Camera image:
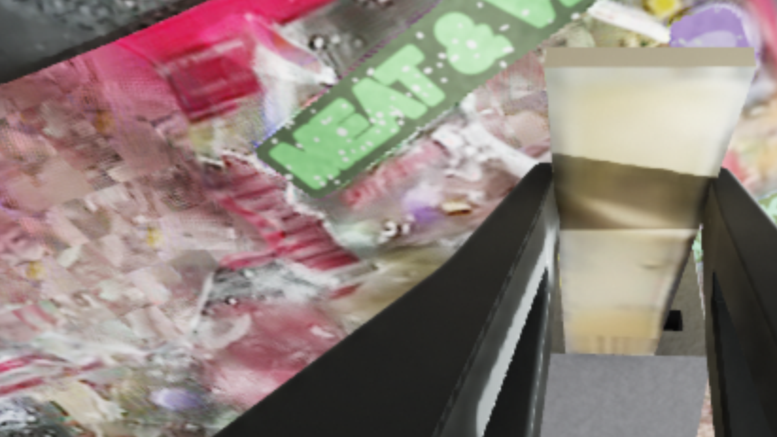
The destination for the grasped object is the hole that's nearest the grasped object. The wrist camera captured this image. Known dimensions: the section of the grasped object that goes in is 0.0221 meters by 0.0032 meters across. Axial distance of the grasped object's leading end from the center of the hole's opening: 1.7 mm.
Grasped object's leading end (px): (609, 348)
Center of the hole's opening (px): (633, 319)
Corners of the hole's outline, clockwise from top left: (584, 307), (681, 310), (683, 331), (584, 328)
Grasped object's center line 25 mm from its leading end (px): (612, 321)
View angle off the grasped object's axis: 13°
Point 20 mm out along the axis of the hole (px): (639, 264)
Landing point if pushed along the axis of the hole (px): (609, 353)
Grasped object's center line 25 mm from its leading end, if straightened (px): (615, 277)

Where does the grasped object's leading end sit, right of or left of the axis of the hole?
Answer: Left

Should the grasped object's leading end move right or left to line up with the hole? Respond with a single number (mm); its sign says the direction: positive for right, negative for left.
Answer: +5.2

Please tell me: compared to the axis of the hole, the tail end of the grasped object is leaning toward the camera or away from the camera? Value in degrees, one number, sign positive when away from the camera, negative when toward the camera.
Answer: -25

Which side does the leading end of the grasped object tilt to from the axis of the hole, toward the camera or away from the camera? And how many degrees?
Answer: 25° away

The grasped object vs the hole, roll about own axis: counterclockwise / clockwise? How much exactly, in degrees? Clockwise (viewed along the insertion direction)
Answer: 1° clockwise

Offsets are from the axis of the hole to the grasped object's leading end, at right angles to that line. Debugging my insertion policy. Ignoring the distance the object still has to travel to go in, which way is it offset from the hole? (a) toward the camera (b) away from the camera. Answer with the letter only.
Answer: a
